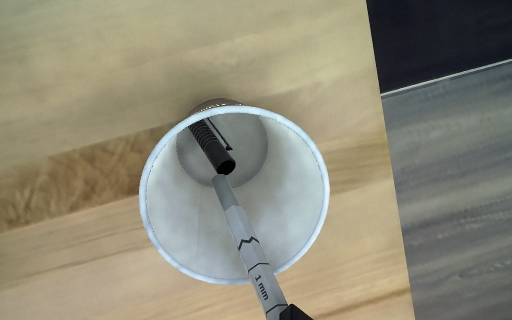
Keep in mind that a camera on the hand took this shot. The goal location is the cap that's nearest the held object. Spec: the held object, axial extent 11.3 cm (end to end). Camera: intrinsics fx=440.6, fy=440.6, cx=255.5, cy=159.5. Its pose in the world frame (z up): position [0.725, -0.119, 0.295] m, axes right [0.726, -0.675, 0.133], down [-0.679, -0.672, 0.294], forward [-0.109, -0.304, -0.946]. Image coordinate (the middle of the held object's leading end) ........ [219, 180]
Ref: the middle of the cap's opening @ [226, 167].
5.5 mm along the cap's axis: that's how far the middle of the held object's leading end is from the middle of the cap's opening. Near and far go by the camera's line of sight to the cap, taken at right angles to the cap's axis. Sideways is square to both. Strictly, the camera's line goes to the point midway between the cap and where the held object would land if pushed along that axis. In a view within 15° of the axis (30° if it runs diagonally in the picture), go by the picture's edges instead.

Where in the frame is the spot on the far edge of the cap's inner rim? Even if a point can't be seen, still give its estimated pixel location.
[229, 172]

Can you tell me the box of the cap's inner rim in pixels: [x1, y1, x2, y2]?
[218, 160, 234, 174]

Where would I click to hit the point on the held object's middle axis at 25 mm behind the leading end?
[232, 210]

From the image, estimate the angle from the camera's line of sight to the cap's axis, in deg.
49

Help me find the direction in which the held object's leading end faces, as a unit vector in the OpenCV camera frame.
[-0.34, -0.61, 0.72]

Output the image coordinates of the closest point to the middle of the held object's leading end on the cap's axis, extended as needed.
[230, 173]

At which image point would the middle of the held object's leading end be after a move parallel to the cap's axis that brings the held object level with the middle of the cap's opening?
[215, 173]

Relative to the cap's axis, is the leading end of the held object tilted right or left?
right

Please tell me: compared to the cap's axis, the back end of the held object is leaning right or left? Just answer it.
left

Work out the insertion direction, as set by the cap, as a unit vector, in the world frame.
[0.00, 0.53, -0.85]

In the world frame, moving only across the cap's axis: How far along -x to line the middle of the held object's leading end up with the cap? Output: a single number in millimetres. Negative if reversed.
-6.8

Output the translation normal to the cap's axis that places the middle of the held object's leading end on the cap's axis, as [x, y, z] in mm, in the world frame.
[6.8, -2.4, -1.5]

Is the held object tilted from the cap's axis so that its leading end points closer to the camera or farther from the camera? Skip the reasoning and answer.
farther

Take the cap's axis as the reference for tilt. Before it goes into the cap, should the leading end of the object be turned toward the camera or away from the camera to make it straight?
toward
